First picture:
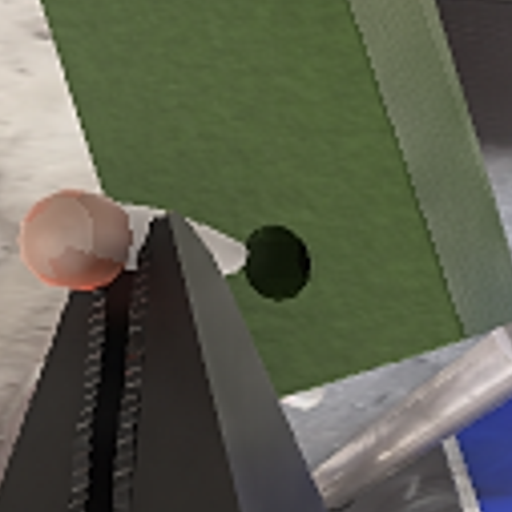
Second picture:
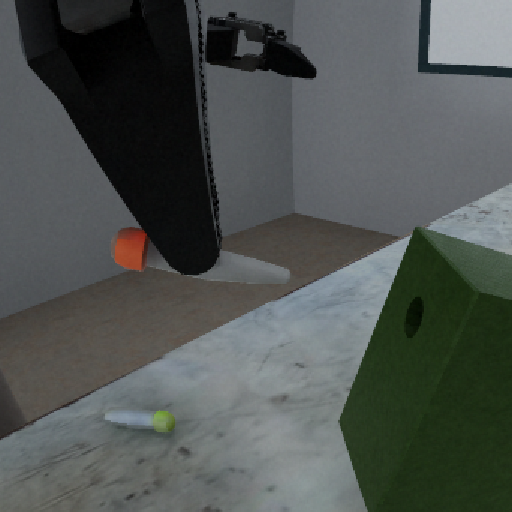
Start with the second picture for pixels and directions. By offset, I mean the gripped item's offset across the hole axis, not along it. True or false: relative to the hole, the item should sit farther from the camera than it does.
False
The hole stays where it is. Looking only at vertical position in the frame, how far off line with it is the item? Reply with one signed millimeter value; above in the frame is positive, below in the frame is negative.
+1.4 mm
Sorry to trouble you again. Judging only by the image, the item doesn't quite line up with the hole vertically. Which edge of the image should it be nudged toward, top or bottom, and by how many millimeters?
Bottom, 1.4 mm
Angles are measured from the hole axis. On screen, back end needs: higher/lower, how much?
Higher, 6°
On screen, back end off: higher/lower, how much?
Lower, 6°
